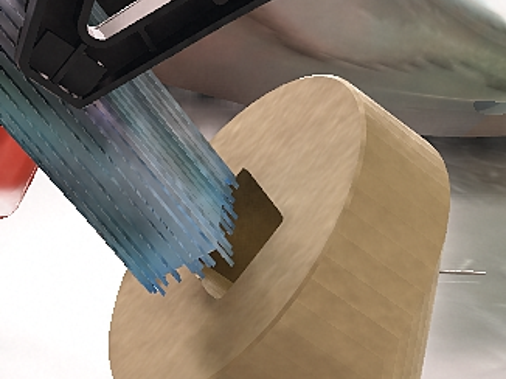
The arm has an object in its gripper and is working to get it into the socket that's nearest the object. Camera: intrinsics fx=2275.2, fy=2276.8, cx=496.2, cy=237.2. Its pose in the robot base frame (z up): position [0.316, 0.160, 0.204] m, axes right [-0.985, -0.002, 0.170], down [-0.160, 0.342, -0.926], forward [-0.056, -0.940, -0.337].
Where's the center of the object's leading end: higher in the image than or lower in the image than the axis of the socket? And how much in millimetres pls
lower, 4.7 mm

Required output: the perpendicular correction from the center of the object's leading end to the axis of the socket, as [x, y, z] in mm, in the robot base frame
[-2.2, -1.1, 4.0]

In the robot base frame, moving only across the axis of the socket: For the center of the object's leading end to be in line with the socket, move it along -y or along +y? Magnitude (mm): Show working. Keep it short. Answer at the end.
Move toward the bottom of the picture ≈ -4.7 mm, along [0.42, 0.35, -0.84]
Move to the far side ≈ -0.6 mm, along [0.44, -0.89, -0.15]
y: -4.7 × 0.35 + -0.6 × -0.89 = -1.1 mm
Answer: -y, 1.1 mm

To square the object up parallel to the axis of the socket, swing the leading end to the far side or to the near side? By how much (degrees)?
near side, 2 degrees

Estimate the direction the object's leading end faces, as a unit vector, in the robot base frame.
[-0.64, -0.24, -0.73]

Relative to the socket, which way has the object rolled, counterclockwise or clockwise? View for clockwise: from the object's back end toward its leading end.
clockwise

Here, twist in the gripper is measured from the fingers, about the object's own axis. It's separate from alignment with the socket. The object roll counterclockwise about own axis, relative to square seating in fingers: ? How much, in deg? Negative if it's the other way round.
-22

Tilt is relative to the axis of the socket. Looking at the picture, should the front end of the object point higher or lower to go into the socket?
higher

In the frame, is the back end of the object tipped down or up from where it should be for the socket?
up

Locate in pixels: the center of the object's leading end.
(199, 244)

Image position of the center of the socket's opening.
(230, 233)

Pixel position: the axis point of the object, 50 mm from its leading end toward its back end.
(26, 36)

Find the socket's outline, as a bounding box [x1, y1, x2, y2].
[178, 165, 285, 305]

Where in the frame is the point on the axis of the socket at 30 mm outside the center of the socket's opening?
(99, 143)

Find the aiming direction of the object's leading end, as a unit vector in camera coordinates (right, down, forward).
[0.51, 0.69, 0.51]

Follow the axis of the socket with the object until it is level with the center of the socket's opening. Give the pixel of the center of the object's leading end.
(214, 254)

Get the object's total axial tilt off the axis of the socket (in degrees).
15 degrees
